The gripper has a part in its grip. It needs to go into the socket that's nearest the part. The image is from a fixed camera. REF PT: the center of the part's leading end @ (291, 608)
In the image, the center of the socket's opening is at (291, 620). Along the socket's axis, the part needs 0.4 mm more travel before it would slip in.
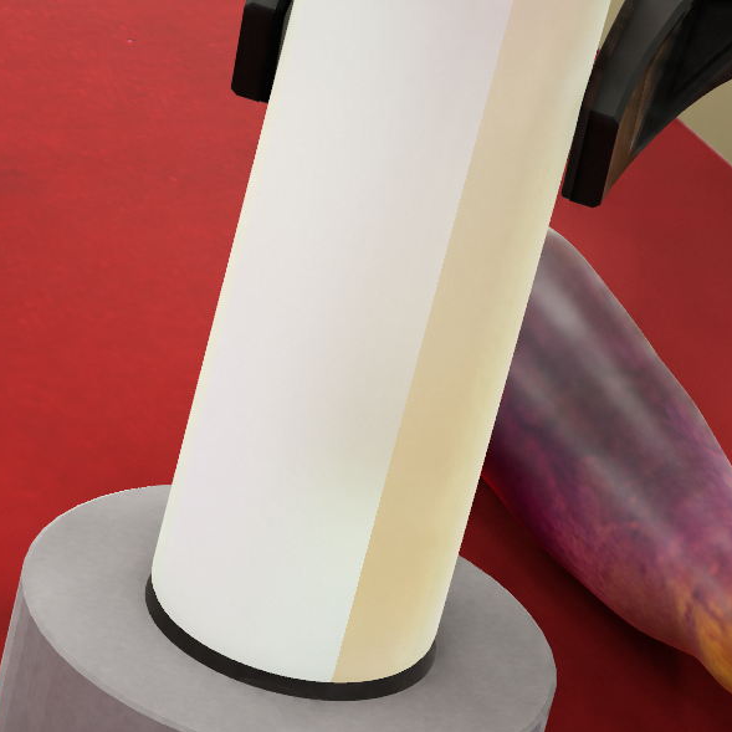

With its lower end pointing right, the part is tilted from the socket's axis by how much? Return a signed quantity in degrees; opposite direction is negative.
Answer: -1
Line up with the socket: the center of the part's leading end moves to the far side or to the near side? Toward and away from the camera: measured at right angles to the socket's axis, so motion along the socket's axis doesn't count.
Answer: near side
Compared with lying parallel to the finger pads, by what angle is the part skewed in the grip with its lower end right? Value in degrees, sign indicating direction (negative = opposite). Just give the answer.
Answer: 0
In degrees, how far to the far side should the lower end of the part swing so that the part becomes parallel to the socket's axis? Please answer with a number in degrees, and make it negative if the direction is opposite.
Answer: 1
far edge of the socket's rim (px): (308, 550)
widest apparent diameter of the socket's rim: 297 px
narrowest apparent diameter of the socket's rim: 145 px
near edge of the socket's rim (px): (273, 692)
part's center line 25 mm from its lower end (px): (325, 479)
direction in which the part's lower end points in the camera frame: [-0.23, 0.87, 0.44]
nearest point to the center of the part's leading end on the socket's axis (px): (291, 618)
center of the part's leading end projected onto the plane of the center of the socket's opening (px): (291, 610)
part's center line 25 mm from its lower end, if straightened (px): (324, 479)
